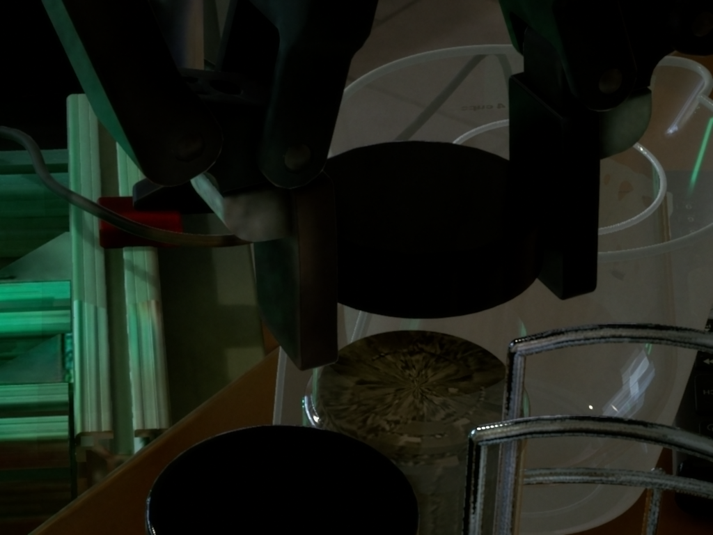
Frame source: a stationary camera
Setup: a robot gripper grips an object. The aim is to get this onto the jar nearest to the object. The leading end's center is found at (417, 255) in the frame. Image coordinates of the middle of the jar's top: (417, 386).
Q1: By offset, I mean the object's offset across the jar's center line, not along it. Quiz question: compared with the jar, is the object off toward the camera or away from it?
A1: Away from it
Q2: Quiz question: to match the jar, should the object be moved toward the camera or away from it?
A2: Toward it
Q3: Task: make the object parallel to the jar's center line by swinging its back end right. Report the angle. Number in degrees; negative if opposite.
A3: +1
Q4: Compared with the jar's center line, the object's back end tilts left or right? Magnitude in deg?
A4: 1° left
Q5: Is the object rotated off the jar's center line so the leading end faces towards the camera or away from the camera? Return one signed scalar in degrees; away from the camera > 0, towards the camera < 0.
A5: -3
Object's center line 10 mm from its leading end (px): (419, 206)
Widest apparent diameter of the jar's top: 198 px
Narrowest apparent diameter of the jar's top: 117 px
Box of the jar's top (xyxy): [318, 329, 516, 447]
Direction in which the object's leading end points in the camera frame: [-0.01, 0.87, 0.50]
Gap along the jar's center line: 28.2 mm
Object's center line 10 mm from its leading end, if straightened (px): (420, 208)
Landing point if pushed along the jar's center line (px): (410, 380)
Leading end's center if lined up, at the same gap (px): (424, 260)
